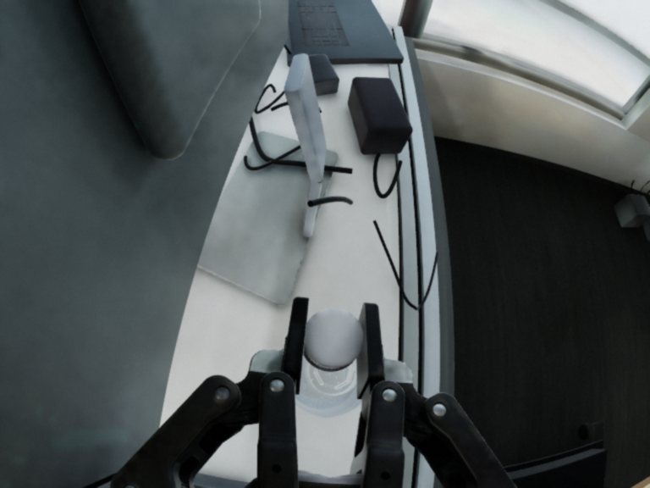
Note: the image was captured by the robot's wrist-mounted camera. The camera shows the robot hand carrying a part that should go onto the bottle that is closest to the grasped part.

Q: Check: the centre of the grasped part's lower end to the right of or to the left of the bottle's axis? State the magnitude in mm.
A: 5 mm left

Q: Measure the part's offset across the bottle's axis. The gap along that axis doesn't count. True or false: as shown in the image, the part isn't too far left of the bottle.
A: False

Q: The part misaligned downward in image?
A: No

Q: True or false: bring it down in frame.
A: True
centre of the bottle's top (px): (334, 370)
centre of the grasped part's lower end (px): (330, 342)
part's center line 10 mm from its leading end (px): (332, 339)
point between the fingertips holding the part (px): (334, 311)
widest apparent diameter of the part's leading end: 60 px
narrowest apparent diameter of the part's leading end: 58 px
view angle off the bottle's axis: 6°

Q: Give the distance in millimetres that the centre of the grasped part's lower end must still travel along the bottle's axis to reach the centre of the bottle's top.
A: Can't tell exactly from nearly end-on: probably 12 to 31 mm. A side view would settle it.
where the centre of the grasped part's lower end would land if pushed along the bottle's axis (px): (326, 347)
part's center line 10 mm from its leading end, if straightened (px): (332, 339)
